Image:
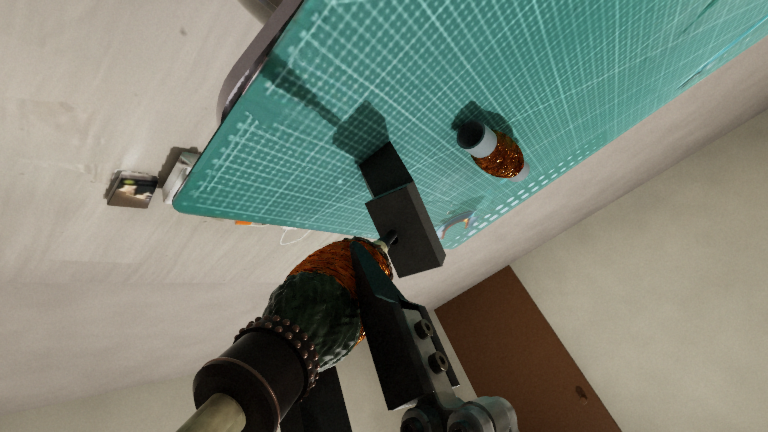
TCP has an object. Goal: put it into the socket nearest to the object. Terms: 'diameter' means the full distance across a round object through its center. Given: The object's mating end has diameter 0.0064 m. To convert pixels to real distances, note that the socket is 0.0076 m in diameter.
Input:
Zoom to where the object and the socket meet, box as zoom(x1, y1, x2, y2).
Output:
zoom(360, 190, 460, 290)
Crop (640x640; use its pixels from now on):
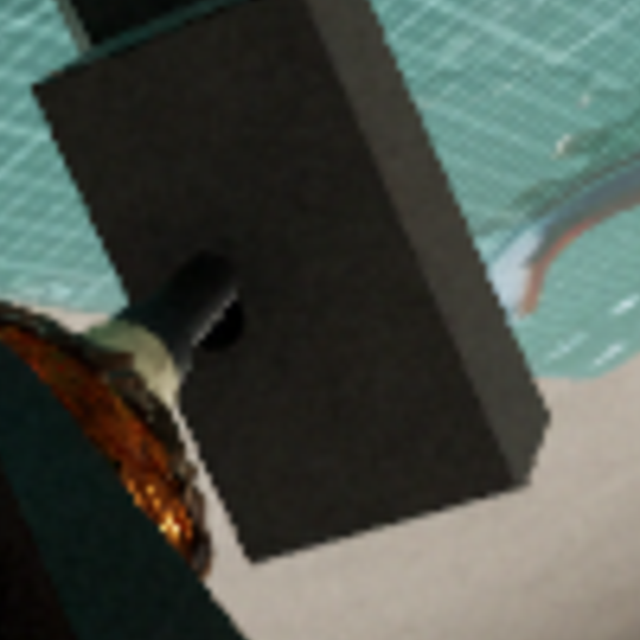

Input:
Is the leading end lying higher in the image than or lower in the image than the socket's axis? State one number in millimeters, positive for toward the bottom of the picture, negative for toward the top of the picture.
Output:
-5.1

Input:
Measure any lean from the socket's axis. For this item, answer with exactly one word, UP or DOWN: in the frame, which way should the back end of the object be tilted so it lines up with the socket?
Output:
DOWN

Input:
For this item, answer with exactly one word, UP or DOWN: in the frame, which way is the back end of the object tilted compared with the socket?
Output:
UP
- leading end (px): (211, 278)
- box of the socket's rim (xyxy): [177, 283, 244, 350]
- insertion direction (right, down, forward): [0.32, -0.28, 0.91]
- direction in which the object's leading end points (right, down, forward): [0.29, -0.23, 0.93]
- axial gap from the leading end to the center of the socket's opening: 1.7 mm
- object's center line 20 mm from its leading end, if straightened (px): (149, 346)
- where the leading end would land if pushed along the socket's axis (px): (215, 273)
